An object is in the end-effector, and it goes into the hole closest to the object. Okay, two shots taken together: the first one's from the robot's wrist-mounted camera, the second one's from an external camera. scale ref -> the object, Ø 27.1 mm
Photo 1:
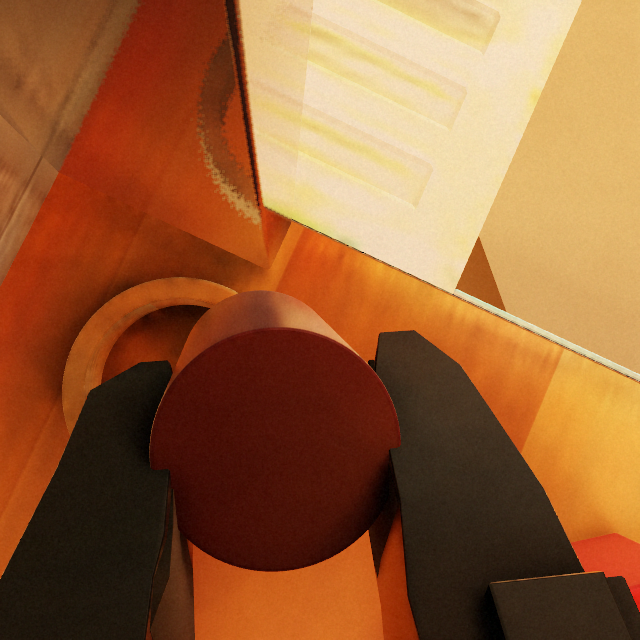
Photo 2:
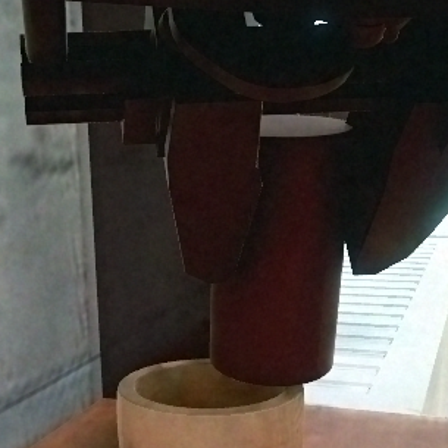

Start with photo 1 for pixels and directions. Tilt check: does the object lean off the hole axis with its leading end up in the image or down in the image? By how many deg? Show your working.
Leading end at [260, 368]
50 mm back along its center line: [277, 450]
If it were straight, that would be at [272, 375]
The difference has a component of 76.0 px down in the image
At about 9.31 px/mm, that's 76.0 / 9.31 = 8.2 mm
Its back end leans asin(8.2 / 50) = 9° that way, so its leading end points up in the image
=> 9 degrees up
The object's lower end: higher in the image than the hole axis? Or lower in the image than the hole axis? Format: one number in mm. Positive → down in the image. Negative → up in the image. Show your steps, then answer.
Leading end at [260, 368], hole at [179, 391]
Gap along the axis ≈ 3.5 mm
Pushed straight in, it lands at [260, 367]
Its miss has a component of 23.5 px up in the image
Scale that way ≈ 5.66 px/mm
Offset = 23.5 / 5.66 = 4.2 mm
=> -4.2
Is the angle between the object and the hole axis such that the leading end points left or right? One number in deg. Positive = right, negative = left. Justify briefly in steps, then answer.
Leading end at [260, 368]
50 mm back along its center line: [277, 450]
If it were straight, that would be at [272, 375]
The difference has a component of 5.7 px right
At about 9.27 px/mm, that's 5.7 / 9.27 = 0.6 mm
Its back end leans asin(0.6 / 50) = 1° that way, so its leading end points left
=> -1
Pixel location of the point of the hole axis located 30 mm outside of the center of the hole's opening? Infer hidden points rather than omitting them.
[161, 401]
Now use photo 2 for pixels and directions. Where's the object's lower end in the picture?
[270, 359]
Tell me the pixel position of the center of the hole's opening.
[209, 383]
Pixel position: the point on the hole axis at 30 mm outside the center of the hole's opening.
[207, 246]
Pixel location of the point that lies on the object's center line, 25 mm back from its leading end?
[276, 251]
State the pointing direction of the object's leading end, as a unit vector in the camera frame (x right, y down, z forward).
[0.03, 0.90, 0.43]
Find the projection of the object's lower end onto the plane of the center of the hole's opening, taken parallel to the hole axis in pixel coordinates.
[270, 375]
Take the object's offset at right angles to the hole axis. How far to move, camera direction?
6.1 mm toward the camera.
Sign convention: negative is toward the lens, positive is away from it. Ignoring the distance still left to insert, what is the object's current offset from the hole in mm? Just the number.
6.1
